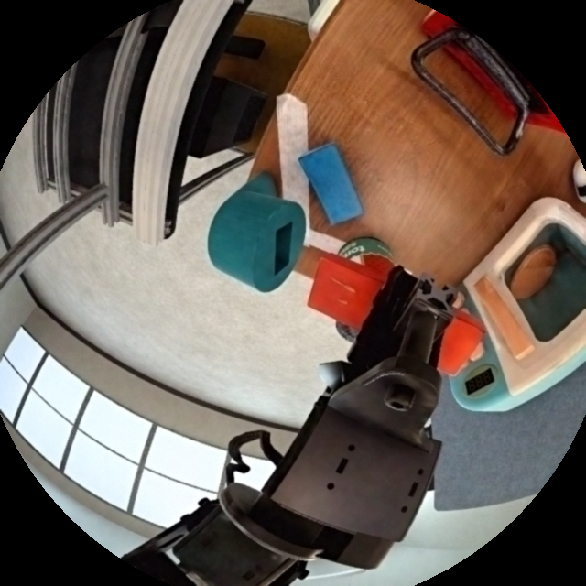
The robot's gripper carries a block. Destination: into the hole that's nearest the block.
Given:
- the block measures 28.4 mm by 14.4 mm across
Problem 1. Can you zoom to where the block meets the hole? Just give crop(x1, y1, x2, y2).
crop(220, 110, 530, 420)
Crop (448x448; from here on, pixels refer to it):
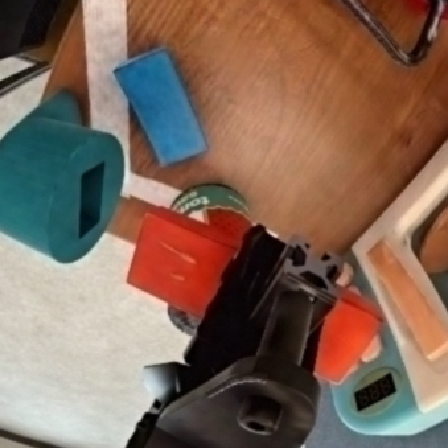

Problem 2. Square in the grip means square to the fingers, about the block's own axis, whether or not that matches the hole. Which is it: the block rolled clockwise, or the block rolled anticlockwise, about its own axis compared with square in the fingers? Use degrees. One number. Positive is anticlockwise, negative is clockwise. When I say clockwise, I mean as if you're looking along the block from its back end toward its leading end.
-26

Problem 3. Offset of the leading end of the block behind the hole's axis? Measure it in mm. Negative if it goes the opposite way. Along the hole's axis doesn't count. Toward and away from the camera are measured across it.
-6.3

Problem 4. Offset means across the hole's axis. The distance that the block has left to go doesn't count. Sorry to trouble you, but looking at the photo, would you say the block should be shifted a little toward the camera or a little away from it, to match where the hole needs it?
away

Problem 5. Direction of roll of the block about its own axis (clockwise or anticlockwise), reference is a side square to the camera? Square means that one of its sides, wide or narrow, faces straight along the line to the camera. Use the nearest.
Anticlockwise

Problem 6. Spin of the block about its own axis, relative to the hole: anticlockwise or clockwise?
Clockwise

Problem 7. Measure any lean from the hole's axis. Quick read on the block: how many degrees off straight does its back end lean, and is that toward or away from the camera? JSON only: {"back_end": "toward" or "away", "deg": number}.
{"back_end": "toward", "deg": 2}

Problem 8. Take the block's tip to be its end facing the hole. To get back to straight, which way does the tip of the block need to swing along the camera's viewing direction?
Toward the camera
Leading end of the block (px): (142, 243)
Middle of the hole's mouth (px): (91, 200)
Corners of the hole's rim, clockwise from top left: (81, 174), (105, 160), (99, 221), (78, 239)
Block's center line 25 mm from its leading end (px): (205, 271)
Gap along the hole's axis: 28.9 mm
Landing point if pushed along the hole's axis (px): (77, 216)
